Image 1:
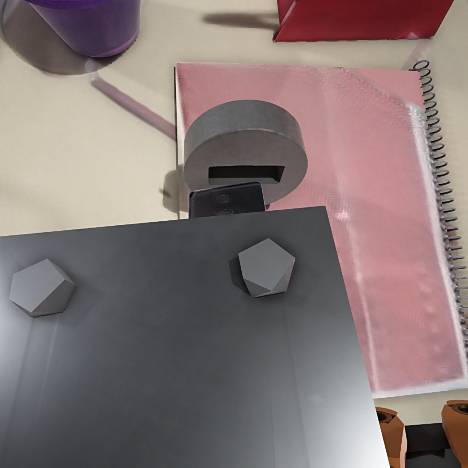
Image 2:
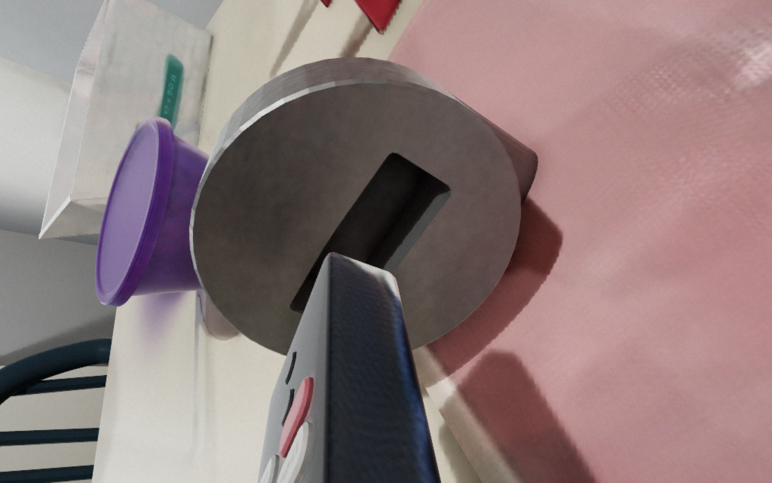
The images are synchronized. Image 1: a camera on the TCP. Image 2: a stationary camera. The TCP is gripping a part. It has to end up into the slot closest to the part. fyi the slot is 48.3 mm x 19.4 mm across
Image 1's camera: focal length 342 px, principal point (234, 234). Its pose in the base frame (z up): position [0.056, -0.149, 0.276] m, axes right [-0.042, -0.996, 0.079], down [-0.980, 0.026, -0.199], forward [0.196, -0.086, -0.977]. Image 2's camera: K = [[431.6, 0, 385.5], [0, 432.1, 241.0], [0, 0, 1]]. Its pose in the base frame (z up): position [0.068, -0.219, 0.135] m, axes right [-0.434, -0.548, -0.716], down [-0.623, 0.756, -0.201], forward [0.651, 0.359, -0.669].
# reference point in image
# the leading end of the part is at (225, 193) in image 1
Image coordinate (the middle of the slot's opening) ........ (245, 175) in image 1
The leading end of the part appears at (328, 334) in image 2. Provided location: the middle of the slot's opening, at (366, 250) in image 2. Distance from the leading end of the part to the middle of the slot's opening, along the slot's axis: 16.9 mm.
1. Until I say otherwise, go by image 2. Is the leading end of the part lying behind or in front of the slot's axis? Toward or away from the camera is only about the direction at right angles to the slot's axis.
behind
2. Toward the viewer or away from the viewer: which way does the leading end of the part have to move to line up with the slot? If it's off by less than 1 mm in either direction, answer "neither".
toward
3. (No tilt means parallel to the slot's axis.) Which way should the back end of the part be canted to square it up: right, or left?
It should be canted right.
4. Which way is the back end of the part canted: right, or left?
It's canted left.
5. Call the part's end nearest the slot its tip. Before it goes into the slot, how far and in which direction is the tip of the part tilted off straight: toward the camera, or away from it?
4° away from the camera
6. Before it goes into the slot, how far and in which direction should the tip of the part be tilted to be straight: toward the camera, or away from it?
4° toward the camera
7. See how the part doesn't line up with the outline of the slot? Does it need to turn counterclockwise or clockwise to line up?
clockwise
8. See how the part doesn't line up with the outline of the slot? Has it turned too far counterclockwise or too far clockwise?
counterclockwise
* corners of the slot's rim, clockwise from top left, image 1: (208, 165), (285, 164), (280, 183), (208, 185)
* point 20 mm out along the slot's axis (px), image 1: (248, 200)
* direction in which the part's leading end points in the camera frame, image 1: [-0.07, -0.81, 0.58]
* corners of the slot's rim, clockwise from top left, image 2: (388, 148), (456, 187), (350, 330), (284, 308)
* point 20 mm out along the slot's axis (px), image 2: (382, 304)
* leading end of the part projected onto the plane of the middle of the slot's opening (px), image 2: (323, 286)
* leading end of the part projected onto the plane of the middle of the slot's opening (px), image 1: (224, 171)
